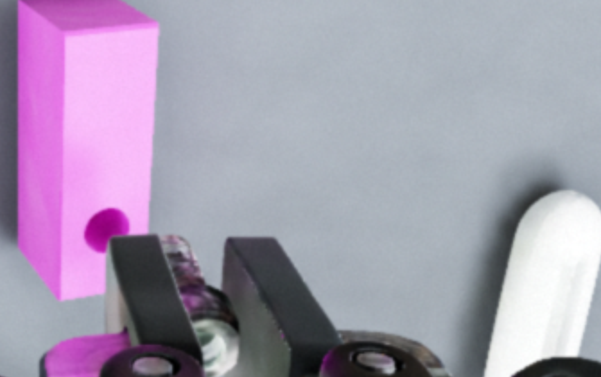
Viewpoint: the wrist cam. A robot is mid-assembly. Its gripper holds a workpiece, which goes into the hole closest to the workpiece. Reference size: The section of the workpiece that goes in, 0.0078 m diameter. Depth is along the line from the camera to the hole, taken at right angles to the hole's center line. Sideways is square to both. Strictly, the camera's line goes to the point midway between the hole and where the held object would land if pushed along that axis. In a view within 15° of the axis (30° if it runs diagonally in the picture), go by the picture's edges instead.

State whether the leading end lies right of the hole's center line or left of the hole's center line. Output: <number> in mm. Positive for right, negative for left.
4.3
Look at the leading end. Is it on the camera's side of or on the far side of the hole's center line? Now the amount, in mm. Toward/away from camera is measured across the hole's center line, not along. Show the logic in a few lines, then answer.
Leading end at (168, 255), hole at (107, 230)
Gap along the axis ≈ 18.5 mm
Pushed straight in, it lands at (121, 208)
Its miss has a component of 6.0 px towards the camera
Scale that way ≈ 4.76 px/mm
Offset = 6.0 / 4.76 = 1.3 mm
Answer: camera's side, 1.3 mm
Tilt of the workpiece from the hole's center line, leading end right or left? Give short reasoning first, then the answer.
Leading end at (168, 255)
10 mm back along its center line: (180, 292)
If it were straight, that would be at (197, 284)
The difference has a component of 17.0 px left
At about 6.63 px/mm, that's 17.0 / 6.63 = 2.6 mm
Its tail end leans asin(2.6 / 10) = 15° that way, so its leading end points right
Answer: right
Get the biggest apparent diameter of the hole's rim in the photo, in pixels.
49 px
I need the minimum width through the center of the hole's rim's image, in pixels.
40 px
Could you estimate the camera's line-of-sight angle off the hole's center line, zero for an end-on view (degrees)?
35 degrees
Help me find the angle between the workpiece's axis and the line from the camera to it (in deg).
36 degrees
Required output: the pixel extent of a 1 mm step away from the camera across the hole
4.7
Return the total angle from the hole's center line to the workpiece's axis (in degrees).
16 degrees
